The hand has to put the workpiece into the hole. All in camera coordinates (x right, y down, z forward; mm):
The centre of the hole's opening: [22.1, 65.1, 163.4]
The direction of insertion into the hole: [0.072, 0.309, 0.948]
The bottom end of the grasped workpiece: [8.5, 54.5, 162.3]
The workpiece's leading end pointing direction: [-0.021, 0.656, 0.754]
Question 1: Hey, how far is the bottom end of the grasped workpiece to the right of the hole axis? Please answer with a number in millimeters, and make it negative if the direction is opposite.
-13.2

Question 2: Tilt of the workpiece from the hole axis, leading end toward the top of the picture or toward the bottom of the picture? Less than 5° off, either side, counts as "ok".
down

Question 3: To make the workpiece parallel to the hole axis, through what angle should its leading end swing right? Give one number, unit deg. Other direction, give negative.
5

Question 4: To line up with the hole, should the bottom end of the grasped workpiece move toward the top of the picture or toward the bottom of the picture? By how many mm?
9.8 mm down
